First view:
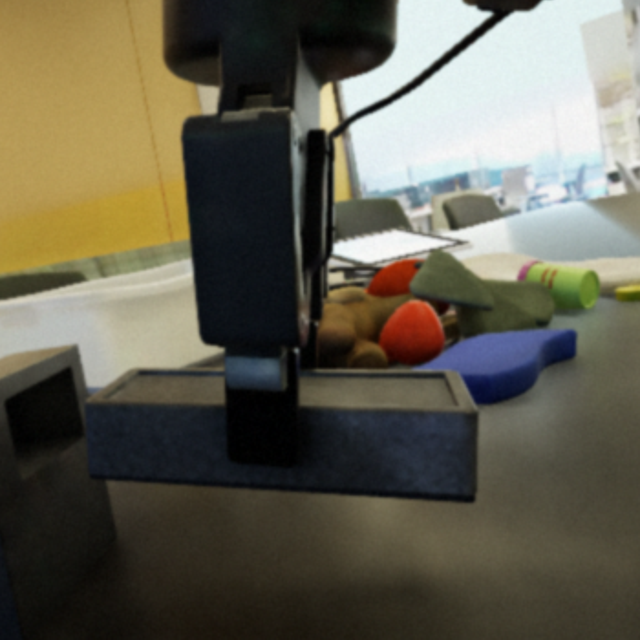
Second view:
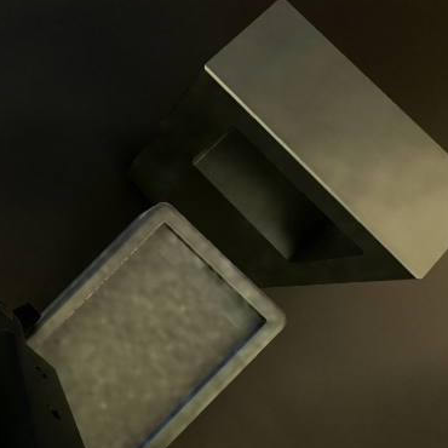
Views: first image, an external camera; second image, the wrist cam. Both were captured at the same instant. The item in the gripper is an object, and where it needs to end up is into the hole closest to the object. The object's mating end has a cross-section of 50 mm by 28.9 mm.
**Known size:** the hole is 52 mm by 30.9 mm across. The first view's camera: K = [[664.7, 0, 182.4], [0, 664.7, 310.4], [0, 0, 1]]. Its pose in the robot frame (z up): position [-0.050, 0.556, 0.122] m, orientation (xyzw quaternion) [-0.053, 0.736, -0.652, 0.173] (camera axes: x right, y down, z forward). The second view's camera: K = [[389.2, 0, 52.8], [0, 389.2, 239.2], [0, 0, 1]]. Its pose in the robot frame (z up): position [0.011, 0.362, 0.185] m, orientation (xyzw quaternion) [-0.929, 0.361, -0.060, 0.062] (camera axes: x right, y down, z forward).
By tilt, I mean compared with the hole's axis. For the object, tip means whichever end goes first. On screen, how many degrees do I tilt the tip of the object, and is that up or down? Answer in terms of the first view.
7°, down
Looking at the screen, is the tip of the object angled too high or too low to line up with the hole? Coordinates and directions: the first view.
Too high
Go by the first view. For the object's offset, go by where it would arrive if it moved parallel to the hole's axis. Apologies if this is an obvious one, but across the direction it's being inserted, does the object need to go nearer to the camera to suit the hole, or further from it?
nearer
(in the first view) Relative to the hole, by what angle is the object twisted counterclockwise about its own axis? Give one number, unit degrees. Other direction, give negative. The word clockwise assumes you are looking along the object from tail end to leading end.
0
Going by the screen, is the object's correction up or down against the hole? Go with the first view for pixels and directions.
The correction is up on the screen.
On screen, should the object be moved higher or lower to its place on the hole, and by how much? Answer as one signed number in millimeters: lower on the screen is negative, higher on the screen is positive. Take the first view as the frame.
+2.6 mm
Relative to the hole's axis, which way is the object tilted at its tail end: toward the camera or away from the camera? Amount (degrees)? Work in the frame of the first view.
4 degrees away
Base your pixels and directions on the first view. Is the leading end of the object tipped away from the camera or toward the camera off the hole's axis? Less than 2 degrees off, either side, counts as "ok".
toward
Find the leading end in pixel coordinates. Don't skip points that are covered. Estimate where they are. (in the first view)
x=109, y=419
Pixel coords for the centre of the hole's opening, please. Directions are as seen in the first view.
x=48, y=418
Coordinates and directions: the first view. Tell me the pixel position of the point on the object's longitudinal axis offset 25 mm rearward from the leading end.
x=173, y=421
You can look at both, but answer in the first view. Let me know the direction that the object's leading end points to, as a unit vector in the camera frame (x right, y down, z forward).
[-0.96, 0.01, 0.27]
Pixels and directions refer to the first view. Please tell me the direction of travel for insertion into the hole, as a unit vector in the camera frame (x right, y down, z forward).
[-0.93, 0.15, 0.32]
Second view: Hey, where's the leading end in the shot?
x=209, y=257
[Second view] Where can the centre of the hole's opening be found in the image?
x=266, y=201
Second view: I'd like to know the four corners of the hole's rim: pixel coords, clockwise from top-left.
x=190, y=161, x=234, y=123, x=365, y=254, x=292, y=264
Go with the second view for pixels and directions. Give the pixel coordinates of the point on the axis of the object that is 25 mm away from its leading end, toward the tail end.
x=155, y=312
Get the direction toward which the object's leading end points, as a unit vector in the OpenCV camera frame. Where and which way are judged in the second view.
[0.71, -0.71, 0.02]
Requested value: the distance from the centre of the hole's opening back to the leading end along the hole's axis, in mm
26.0
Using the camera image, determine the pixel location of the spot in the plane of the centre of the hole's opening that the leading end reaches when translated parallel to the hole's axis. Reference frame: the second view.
x=262, y=204
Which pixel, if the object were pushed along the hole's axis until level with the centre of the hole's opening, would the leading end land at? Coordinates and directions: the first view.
x=50, y=425
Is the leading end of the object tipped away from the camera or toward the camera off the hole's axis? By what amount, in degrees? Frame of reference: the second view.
8 degrees toward
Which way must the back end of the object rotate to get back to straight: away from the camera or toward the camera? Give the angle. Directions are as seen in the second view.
Toward the camera, 8°
